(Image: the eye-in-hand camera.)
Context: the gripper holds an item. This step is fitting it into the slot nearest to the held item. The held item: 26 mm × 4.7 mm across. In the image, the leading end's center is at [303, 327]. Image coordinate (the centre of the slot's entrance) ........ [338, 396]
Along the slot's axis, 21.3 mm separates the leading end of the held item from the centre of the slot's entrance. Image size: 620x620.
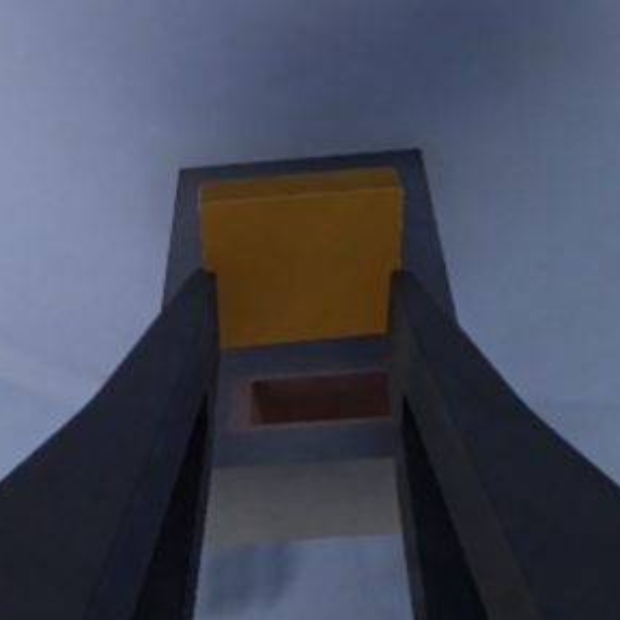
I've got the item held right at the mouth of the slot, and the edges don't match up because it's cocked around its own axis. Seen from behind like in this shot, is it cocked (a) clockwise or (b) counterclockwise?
b

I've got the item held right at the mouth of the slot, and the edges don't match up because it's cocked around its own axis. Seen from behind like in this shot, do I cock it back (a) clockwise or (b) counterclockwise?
a

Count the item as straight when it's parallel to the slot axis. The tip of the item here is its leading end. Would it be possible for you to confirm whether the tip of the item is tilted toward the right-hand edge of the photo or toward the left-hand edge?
It is tilted toward the left-hand edge.

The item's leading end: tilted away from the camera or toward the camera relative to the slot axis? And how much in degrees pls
9° toward

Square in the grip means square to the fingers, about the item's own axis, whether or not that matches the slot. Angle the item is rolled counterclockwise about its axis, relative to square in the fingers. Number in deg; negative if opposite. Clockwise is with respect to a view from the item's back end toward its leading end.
6

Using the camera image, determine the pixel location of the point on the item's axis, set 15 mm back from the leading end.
[301, 248]

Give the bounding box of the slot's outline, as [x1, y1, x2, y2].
[250, 368, 431, 425]

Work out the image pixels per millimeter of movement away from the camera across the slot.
6.5

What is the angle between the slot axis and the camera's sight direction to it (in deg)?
26

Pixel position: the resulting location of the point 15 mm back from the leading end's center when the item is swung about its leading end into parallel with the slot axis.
[292, 264]

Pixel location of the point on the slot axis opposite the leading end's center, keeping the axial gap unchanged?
[328, 322]

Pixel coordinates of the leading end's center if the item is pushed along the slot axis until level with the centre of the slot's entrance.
[315, 400]
